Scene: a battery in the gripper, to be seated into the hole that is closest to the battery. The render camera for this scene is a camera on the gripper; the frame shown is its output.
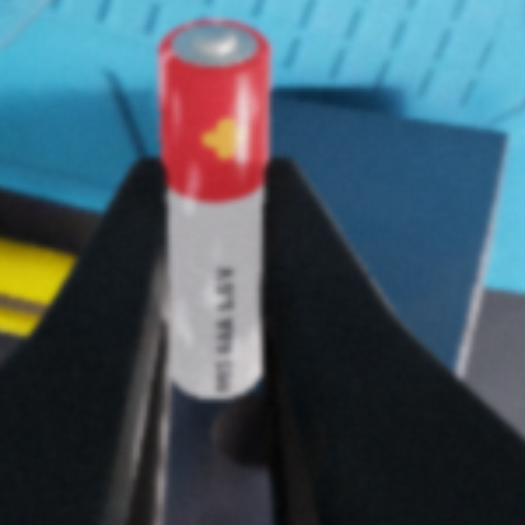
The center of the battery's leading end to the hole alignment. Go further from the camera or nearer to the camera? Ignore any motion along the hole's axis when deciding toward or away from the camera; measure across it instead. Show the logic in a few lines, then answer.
Leading end at (215, 369), hole at (263, 430)
Gap along the axis ≈ 6.8 mm
Pushed straight in, it lands at (216, 407)
Its miss has a component of 23.3 px further from the camera
Scale that way ≈ 6.41 px/mm
Offset = 23.3 / 6.41 = 3.6 mm
Answer: Nearer
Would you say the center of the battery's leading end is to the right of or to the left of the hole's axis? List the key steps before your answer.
Leading end at (215, 369), hole at (263, 430)
Gap along the axis ≈ 6.8 mm
Pushed straight in, it lands at (216, 407)
Its miss has a component of 46.8 px to the left
Scale that way ≈ 8.74 px/mm
Offset = 46.8 / 8.74 = 5.4 mm
Answer: Left
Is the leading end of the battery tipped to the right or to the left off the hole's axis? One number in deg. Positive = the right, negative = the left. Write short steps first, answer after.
Leading end at (215, 369)
30 mm back along its center line: (214, 158)
If it were straight, that would be at (209, 162)
The difference has a component of 4.6 px to the right
At about 10.32 px/mm, that's 4.6 / 10.32 = 0.4 mm
Its rear end leans asin(0.4 / 30) = 1° that way, so its leading end points to the left
Answer: -1
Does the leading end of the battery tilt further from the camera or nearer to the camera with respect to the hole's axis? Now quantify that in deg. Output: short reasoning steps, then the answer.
If it were straight, the battery would be seen about 42° from end-on
It's seen about 44° from end-on
Its rear end leans 44 - 42 = 2° further from the camera, so its leading end points nearer to the camera
Answer: 2 degrees nearer
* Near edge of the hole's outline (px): (264, 469)
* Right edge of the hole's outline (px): (315, 429)
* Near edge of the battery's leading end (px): (214, 402)
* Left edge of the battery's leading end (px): (169, 368)
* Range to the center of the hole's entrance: 13.2 cm
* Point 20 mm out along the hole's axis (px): (265, 310)
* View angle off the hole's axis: 39 degrees
